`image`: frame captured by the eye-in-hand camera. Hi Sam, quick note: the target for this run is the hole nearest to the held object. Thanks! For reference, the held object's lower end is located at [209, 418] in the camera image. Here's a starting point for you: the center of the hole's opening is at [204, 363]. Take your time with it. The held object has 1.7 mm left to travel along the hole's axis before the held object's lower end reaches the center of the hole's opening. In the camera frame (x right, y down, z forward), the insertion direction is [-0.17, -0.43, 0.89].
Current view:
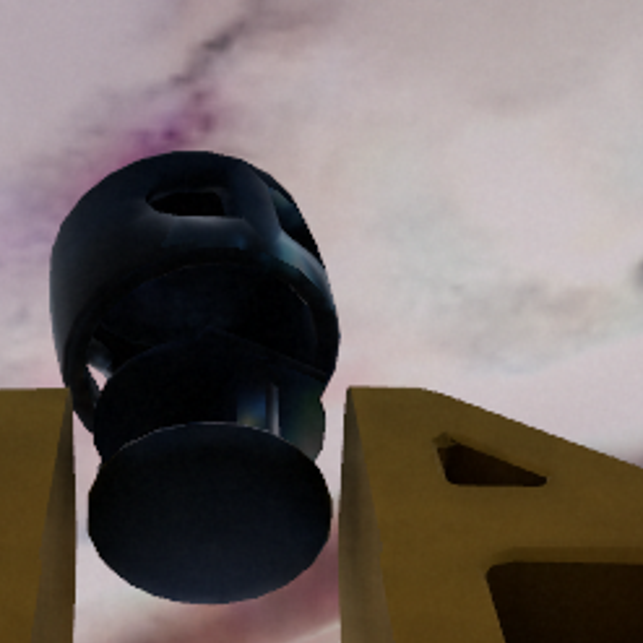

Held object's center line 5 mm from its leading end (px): [209, 489]
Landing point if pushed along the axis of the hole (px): [204, 398]
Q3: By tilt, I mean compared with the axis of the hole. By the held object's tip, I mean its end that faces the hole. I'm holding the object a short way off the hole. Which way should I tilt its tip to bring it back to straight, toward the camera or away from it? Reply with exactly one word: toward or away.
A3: away
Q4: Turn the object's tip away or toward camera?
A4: away
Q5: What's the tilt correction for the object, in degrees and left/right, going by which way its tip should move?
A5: 10° left
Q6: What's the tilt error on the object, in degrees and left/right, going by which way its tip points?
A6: 10° right
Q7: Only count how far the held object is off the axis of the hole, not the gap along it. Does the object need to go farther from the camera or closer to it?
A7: Closer to the camera, by 3 mm.
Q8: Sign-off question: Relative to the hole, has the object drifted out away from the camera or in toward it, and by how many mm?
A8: Out away from the camera, 3 mm
